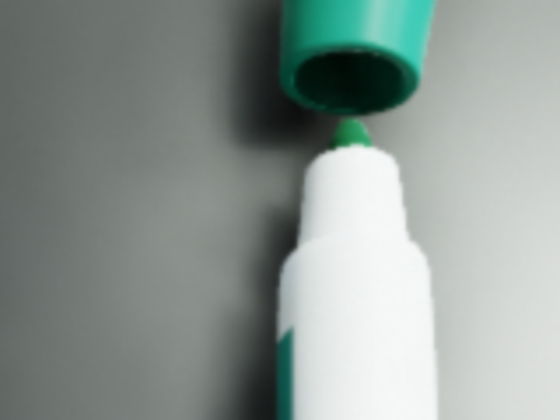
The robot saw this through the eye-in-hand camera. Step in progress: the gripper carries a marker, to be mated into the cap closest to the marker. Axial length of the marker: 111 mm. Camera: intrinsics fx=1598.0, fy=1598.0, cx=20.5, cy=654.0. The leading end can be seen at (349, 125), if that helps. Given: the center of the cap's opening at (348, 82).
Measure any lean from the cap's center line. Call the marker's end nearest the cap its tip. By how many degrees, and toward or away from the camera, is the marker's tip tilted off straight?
9 degrees, away from the camera.
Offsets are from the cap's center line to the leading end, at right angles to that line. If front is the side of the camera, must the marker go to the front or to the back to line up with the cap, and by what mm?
To the front, 5.1 mm.
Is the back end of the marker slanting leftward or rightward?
It slants rightward.
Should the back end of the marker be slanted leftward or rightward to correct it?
It should be slanted leftward.
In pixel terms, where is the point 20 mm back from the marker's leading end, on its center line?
(353, 264)
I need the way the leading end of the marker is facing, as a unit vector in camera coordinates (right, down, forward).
[0.05, -0.94, 0.34]
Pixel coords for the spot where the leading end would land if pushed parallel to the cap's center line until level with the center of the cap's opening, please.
(353, 105)
